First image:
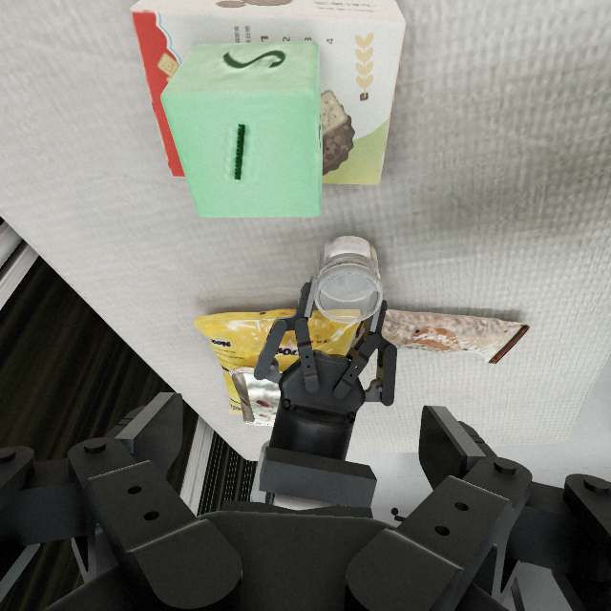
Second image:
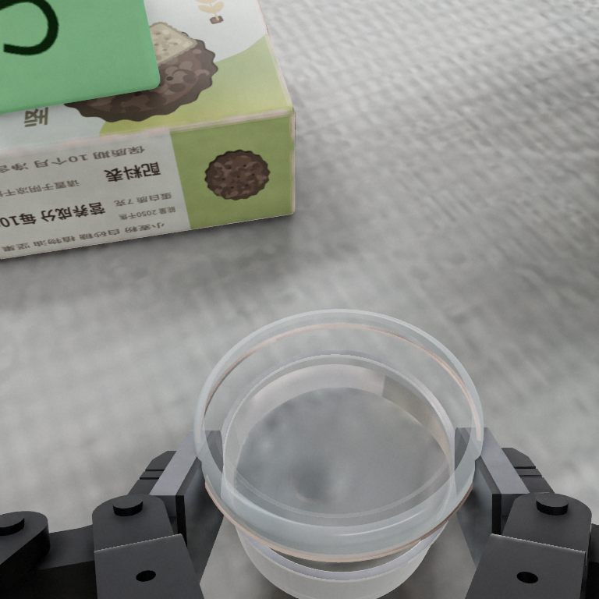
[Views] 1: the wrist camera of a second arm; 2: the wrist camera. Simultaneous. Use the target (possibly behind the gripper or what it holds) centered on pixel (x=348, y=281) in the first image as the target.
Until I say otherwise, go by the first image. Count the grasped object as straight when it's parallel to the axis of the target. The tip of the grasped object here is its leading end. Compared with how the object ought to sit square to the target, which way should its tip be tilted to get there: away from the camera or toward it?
Toward it
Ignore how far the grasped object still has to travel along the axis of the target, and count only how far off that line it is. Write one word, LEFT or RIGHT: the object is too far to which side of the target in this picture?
LEFT
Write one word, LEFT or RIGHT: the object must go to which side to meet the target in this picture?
RIGHT
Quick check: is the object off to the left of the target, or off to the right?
It's off to the left.
